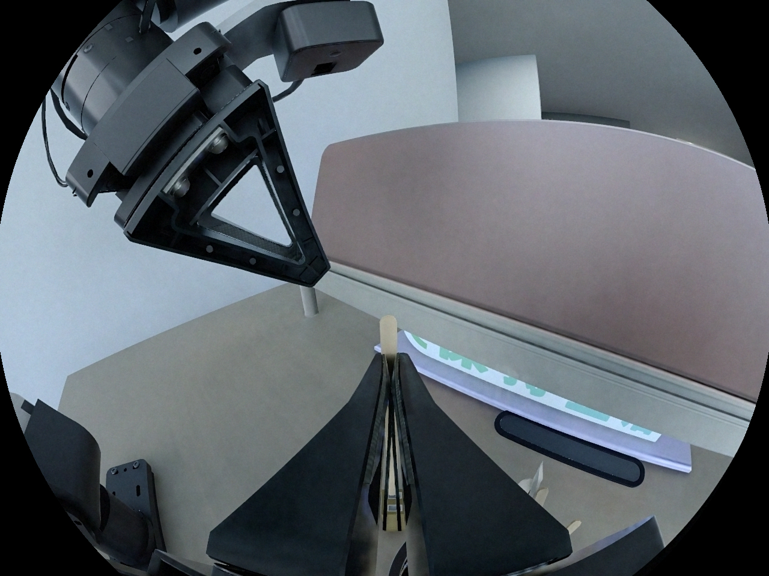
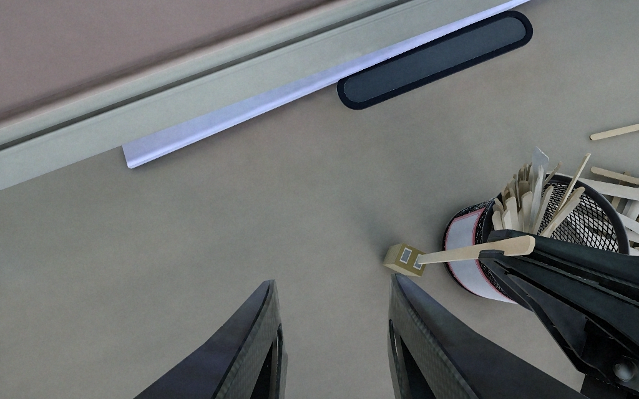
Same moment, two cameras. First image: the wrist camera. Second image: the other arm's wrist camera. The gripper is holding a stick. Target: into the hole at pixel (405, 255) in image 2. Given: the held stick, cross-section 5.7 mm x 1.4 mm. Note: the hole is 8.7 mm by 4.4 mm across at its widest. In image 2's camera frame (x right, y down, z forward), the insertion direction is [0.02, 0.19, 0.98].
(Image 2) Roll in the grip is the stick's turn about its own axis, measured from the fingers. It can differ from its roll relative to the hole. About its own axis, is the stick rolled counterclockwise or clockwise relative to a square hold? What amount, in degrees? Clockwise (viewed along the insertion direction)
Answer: Unclear from this view: somewhere between 10° clockwise and 21° counterclockwise. A closer look or another angle would help.
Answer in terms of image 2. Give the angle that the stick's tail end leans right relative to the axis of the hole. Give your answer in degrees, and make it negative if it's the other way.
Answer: -1
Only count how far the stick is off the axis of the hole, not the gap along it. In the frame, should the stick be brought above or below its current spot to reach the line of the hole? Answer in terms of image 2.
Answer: Above
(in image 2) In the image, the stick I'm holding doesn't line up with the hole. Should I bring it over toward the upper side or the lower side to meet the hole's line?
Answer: upper
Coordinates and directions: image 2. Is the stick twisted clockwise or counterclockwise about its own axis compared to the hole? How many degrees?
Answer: Unclear from this view: somewhere between 18° clockwise and 13° counterclockwise. A closer look or another angle would help.
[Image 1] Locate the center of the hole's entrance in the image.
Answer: (394, 495)
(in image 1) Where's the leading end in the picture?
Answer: (392, 494)
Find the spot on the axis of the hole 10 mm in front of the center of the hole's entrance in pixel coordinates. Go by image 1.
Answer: (394, 490)
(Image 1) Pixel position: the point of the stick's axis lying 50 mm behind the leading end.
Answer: (392, 460)
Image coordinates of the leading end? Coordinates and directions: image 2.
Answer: (418, 259)
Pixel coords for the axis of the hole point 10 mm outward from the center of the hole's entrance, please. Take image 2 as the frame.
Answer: (409, 255)
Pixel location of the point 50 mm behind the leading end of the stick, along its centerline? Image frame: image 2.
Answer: (440, 256)
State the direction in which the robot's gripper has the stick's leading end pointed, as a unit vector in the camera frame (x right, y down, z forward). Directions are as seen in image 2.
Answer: [0.04, 0.20, 0.98]
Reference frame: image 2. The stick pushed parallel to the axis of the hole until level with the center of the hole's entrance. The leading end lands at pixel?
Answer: (412, 260)
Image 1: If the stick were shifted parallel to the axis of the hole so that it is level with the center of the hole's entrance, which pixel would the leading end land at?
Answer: (393, 502)
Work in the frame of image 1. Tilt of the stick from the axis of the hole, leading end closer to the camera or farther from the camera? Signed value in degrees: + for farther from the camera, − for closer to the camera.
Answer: -1
